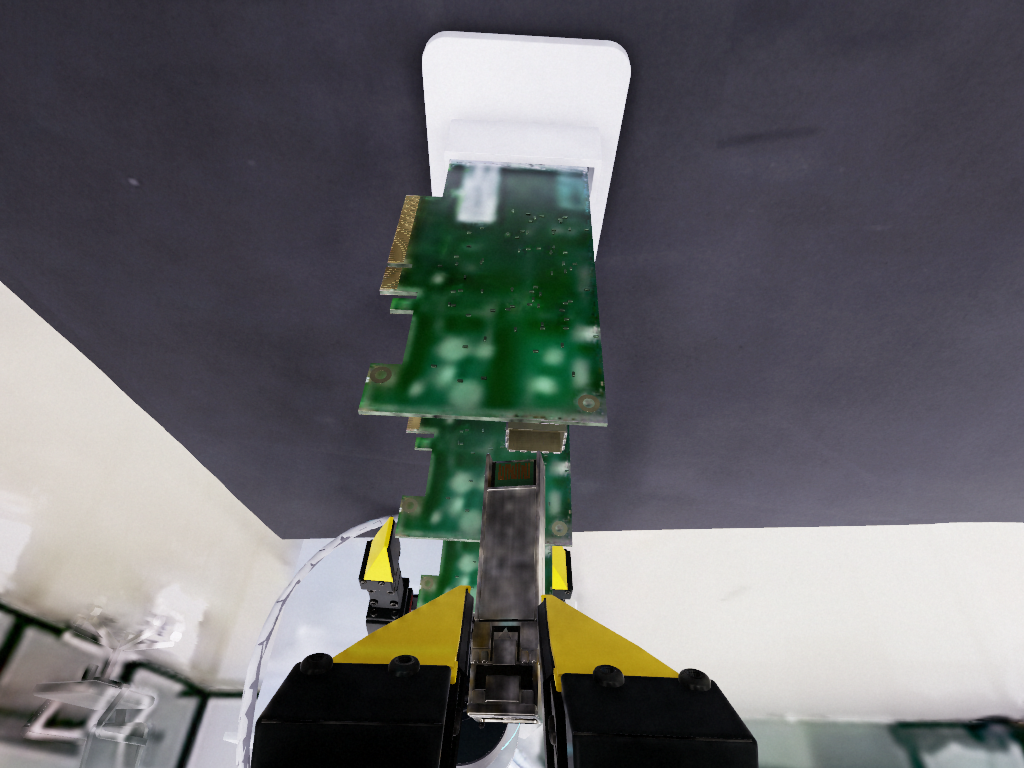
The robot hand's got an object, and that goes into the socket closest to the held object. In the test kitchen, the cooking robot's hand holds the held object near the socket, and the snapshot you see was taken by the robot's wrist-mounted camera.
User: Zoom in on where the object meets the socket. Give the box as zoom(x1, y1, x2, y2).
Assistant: zoom(370, 360, 690, 680)
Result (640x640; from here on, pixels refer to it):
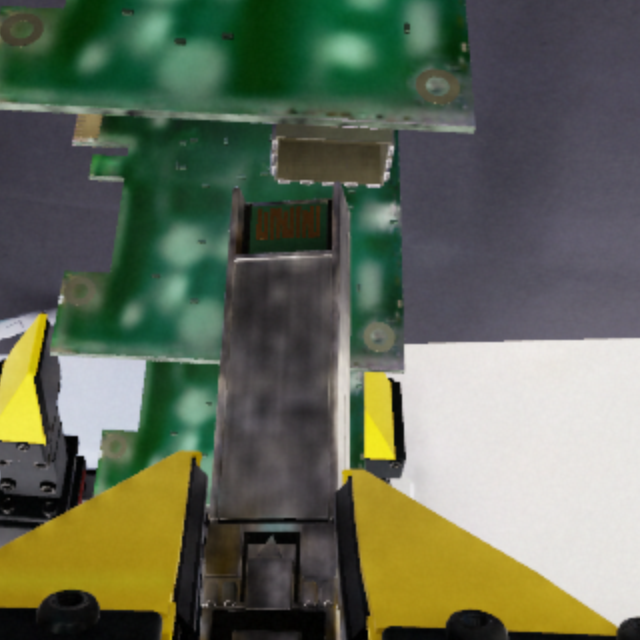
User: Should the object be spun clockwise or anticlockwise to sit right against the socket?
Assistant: clockwise
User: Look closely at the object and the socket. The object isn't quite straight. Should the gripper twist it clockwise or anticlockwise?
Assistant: clockwise
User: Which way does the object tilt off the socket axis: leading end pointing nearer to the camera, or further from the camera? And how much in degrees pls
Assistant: nearer, 3.4°
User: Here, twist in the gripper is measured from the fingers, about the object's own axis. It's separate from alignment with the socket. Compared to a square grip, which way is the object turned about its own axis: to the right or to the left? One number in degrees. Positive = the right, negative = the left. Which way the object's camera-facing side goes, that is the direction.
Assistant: -13.2
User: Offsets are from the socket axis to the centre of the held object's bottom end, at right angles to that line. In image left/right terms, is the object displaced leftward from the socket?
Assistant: Yes
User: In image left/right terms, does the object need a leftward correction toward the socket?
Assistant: No
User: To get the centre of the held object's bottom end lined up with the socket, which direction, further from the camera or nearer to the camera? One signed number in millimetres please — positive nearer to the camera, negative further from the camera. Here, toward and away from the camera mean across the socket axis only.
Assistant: -1.7
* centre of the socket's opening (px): x=331, y=161
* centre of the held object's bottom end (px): x=292, y=195
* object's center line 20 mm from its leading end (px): x=286, y=349
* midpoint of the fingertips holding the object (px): x=268, y=591
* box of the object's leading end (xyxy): [231, 175, 351, 213]
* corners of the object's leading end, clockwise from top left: x=231, y=181, x=341, y=175, x=351, y=208, x=245, y=213
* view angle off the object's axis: 61.6°
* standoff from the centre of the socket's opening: 6.3 mm
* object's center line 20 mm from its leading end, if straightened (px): x=285, y=345
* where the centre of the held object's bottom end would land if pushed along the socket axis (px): x=294, y=153
